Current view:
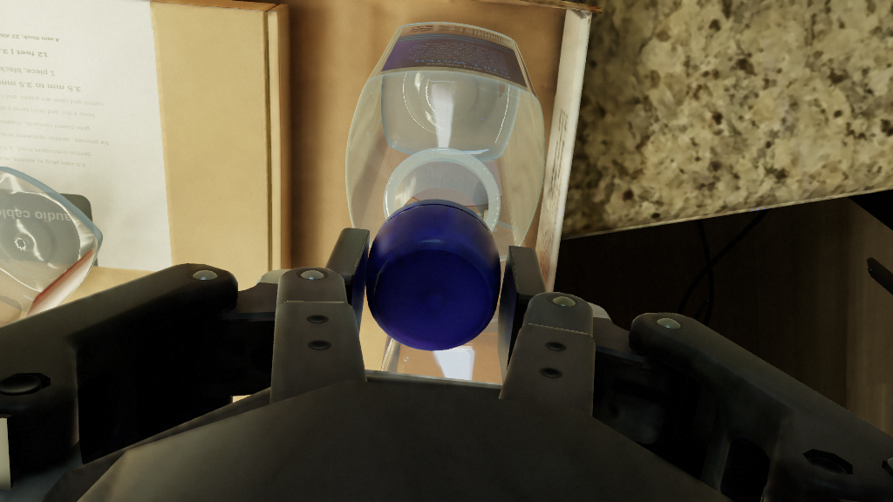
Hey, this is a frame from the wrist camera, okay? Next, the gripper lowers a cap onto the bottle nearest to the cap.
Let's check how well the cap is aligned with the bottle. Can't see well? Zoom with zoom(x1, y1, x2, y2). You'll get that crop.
zoom(320, 110, 520, 310)
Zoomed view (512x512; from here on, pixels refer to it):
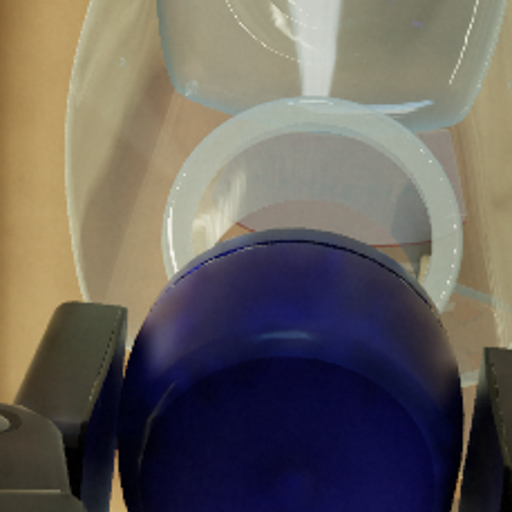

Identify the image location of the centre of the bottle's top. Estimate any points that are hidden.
(307, 305)

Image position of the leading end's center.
(294, 367)

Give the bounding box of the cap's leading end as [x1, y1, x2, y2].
[137, 223, 452, 500]

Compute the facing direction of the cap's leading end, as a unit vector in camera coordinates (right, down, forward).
[0.02, -0.46, 0.89]

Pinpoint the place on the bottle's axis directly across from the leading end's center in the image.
(303, 362)

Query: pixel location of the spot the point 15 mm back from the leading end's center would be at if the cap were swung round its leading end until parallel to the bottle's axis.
(288, 434)

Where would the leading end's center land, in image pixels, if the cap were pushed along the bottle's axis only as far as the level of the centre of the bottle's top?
(299, 309)

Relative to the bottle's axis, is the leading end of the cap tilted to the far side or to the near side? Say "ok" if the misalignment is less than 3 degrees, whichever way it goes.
near side

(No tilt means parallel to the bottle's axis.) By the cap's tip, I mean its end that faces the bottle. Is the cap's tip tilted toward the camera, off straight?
Yes.

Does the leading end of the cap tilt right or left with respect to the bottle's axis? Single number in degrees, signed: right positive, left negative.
-1

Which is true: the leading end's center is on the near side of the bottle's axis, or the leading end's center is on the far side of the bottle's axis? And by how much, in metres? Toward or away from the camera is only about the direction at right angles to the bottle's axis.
far side, 0.0006 m

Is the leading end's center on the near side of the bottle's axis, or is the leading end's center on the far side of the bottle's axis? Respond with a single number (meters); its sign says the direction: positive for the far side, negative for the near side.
0.0006

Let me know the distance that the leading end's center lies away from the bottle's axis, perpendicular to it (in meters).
0.0010 m
